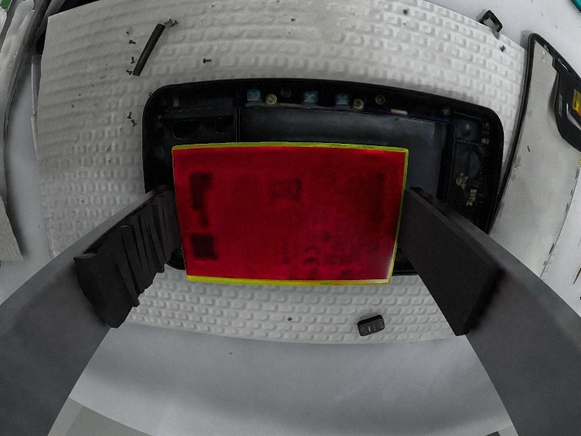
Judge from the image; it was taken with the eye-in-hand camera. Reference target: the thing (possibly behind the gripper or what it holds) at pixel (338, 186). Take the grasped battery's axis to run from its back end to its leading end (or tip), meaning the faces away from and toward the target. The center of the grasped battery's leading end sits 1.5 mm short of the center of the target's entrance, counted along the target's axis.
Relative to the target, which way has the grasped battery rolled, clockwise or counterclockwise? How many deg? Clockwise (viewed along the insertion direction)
1° counterclockwise

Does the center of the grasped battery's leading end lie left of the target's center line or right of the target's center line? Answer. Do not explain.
left

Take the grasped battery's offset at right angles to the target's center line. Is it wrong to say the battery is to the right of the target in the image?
Yes

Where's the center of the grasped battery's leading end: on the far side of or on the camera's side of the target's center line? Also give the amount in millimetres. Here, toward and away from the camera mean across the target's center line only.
5.4 mm to the far side

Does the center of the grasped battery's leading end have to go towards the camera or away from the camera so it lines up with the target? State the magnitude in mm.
5.4 mm towards

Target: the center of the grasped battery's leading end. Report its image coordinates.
(288, 216)

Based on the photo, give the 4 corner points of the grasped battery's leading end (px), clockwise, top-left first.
(176, 145), (404, 148), (387, 279), (190, 275)

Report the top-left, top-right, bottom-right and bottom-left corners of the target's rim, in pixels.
(142, 91), (505, 115), (477, 270), (158, 266)

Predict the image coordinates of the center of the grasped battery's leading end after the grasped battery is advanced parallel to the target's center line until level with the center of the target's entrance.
(288, 215)
